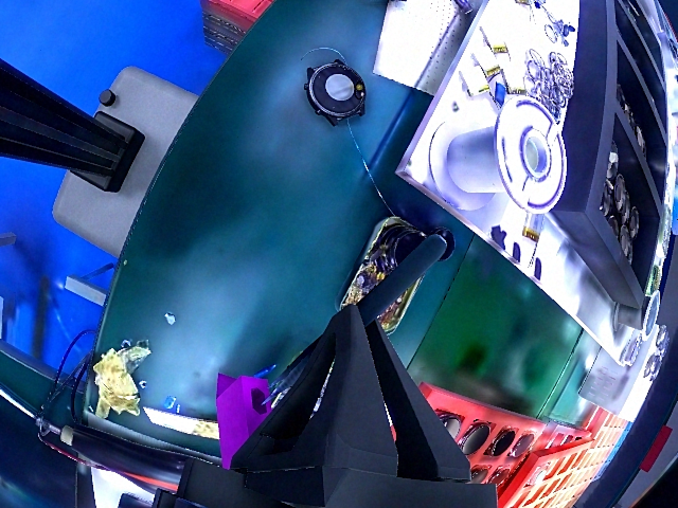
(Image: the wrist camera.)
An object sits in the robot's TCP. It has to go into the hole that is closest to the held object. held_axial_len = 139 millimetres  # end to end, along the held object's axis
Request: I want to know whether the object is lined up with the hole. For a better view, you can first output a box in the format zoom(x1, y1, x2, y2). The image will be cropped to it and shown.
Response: zoom(210, 340, 320, 450)
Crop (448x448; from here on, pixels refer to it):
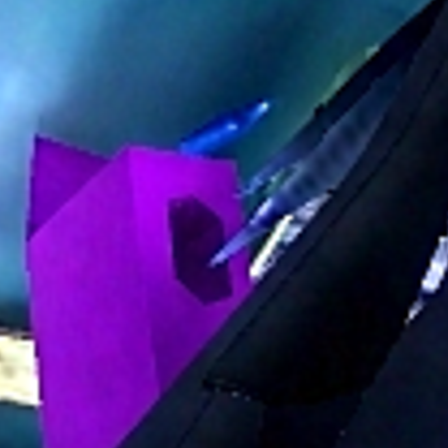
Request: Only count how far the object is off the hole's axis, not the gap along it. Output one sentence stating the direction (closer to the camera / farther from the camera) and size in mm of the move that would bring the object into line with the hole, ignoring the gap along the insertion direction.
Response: Move it 1.8 mm closer to the camera.
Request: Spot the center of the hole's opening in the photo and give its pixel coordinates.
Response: (199, 249)
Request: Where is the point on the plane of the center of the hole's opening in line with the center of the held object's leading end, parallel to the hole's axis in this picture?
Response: (206, 243)
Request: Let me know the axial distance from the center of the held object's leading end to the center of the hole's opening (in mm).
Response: 5.6
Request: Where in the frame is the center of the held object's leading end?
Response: (223, 230)
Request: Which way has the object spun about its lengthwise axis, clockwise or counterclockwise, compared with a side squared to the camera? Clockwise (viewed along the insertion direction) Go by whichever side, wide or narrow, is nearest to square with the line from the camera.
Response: Counterclockwise
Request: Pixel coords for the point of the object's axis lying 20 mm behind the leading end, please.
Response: (286, 179)
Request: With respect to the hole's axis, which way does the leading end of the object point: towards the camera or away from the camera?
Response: Away
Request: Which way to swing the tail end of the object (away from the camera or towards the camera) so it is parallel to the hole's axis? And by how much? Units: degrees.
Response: 2 deg away
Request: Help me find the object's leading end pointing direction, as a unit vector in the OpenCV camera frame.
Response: [-0.60, 0.66, 0.45]
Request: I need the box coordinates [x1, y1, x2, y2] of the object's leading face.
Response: [206, 194, 239, 267]
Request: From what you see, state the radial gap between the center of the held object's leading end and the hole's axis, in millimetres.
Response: 1.8
